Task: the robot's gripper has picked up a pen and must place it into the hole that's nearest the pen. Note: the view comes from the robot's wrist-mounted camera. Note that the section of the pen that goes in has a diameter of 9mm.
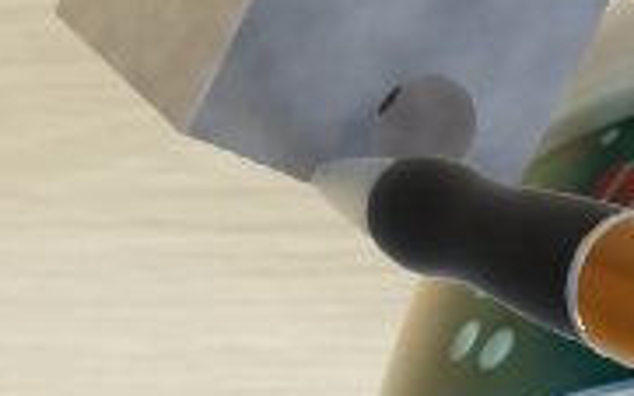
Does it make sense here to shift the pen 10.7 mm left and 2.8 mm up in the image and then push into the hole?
Not yet. That move goes the wrong way. Swing the pen's tail end 5 deg left and 9 deg down in the image, pivoting on its leading end. Move the pen 10.7 mm right and 2.8 mm up in the image. Then slide it straight in.
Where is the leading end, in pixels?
(324, 177)
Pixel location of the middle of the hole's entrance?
(425, 128)
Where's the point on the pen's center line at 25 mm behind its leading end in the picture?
(454, 223)
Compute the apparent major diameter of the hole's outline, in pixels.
112 px
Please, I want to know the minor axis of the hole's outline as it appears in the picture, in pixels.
97 px
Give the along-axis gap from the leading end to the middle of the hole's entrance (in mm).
1.5 mm
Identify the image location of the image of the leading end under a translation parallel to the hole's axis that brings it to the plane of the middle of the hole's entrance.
(318, 172)
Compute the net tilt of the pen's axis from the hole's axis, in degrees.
10 deg
